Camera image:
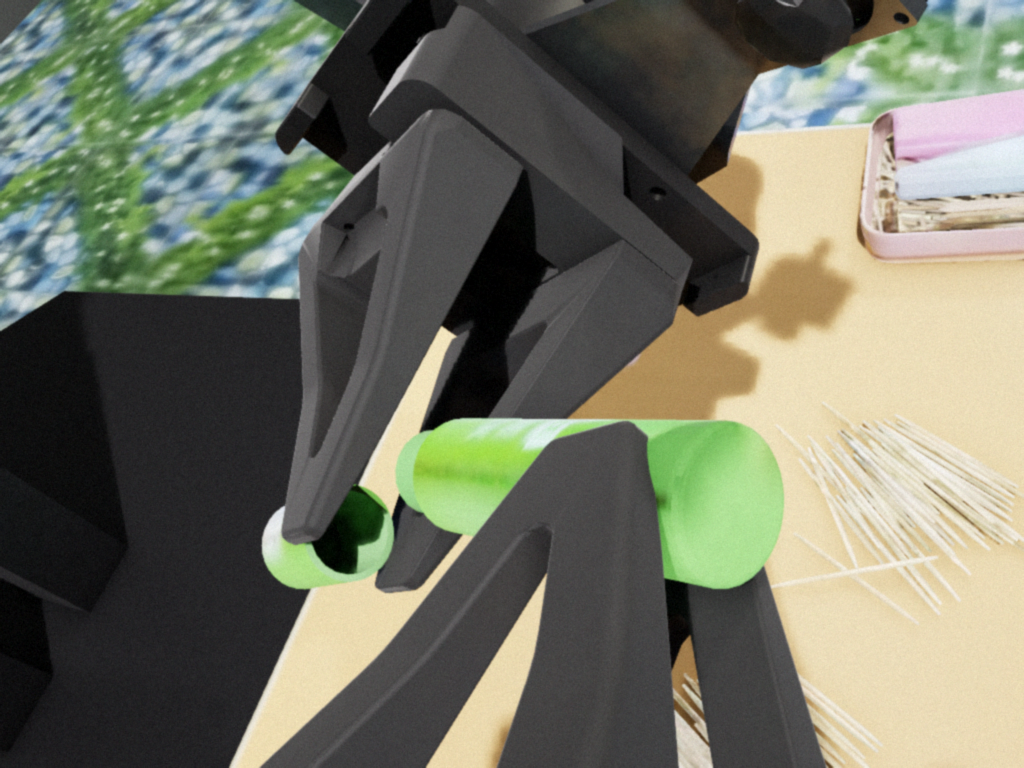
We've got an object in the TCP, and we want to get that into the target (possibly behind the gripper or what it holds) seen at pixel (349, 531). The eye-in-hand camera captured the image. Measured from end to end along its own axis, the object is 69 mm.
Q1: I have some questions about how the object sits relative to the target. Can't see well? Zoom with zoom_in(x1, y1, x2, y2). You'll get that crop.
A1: zoom_in(210, 310, 580, 680)
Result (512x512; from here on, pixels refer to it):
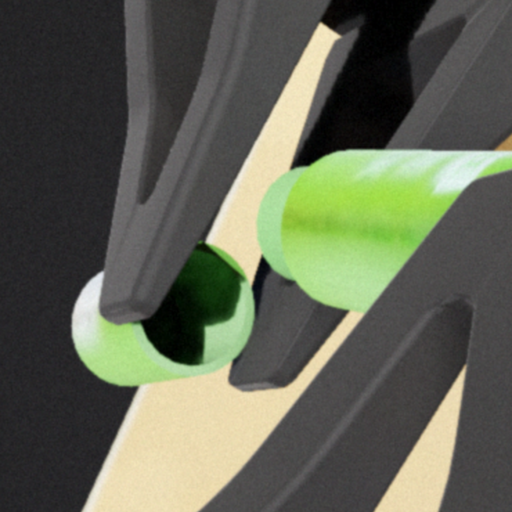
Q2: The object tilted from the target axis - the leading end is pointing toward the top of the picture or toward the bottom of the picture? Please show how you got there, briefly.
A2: Leading end at [307, 224]
20 mm back along its center line: [394, 233]
If it were straight, that would be at [393, 194]
The difference has a component of 37.2 px toward the bottom of the picture
At about 8.81 px/mm, that's 37.2 / 8.81 = 4.2 mm
Its tail end leans asin(4.2 / 20) = 12° that way, so its leading end points toward the top of the picture
Answer: up
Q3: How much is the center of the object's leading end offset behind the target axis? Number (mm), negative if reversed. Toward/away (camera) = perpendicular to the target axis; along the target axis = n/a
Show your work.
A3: Leading end at [307, 224], target at [193, 307]
Gap along the axis ≈ 25.6 mm
Pushed straight in, it lands at [221, 253]
Its miss has a component of 41.9 px away from the viewer
Scale that way ≈ 6.49 px/mm
Offset = 41.9 / 6.49 = 6.5 mm
Answer: 6.5
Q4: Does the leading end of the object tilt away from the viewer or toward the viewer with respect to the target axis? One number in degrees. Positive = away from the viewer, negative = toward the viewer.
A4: 3
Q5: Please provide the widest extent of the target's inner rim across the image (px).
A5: 116
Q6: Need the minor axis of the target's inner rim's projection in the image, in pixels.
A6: 106
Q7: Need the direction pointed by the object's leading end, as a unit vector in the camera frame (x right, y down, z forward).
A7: [-0.57, 0.03, 0.82]
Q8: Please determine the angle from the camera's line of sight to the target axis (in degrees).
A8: 25
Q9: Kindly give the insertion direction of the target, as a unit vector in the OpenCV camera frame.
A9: [-0.56, 0.25, 0.79]
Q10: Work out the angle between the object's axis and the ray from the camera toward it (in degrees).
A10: 30
